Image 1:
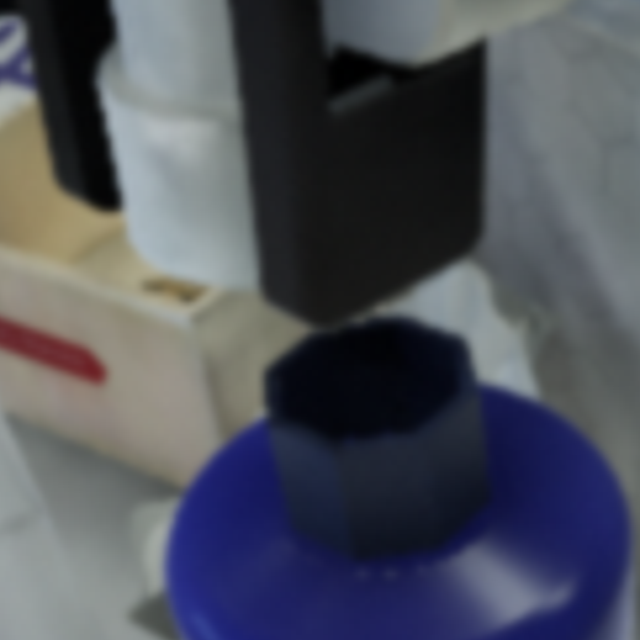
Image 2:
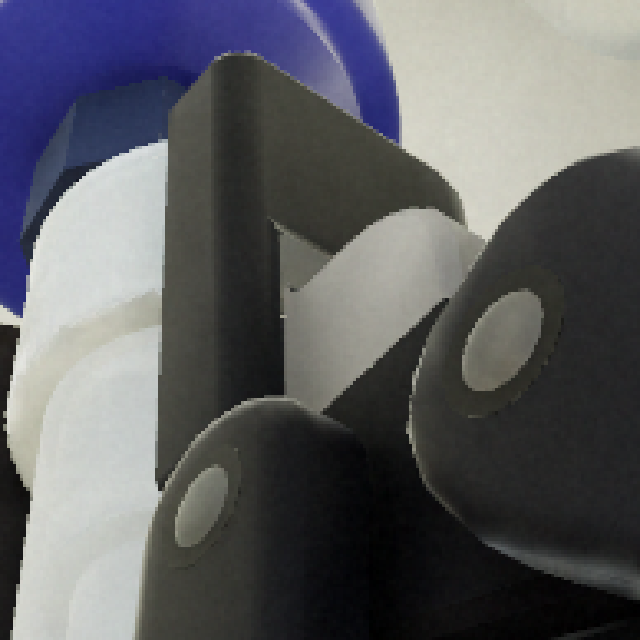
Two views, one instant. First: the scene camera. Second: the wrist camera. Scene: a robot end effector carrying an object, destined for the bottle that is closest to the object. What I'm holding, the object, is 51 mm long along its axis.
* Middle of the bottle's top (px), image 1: [368, 379]
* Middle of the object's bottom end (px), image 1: [273, 206]
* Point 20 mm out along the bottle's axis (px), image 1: [336, 205]
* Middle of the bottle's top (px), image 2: [142, 258]
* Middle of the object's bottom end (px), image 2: [211, 288]
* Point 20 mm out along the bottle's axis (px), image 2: [131, 396]
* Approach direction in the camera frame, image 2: [0.00, -0.49, 0.87]
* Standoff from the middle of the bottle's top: 16 mm
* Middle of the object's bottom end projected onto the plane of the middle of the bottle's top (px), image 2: [212, 182]
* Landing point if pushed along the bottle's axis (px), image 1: [303, 342]
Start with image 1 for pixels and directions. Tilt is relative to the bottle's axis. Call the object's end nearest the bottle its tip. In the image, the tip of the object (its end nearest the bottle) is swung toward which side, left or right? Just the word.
left
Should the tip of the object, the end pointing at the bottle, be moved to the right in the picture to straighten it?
Yes
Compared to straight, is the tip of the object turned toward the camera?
No
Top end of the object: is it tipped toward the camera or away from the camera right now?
toward
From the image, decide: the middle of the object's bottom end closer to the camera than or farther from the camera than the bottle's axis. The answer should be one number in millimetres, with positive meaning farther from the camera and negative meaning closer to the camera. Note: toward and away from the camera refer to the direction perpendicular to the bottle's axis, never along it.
8
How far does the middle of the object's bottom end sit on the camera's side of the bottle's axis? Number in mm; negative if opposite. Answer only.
-8
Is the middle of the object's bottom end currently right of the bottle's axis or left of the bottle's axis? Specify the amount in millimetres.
Left, 6 mm
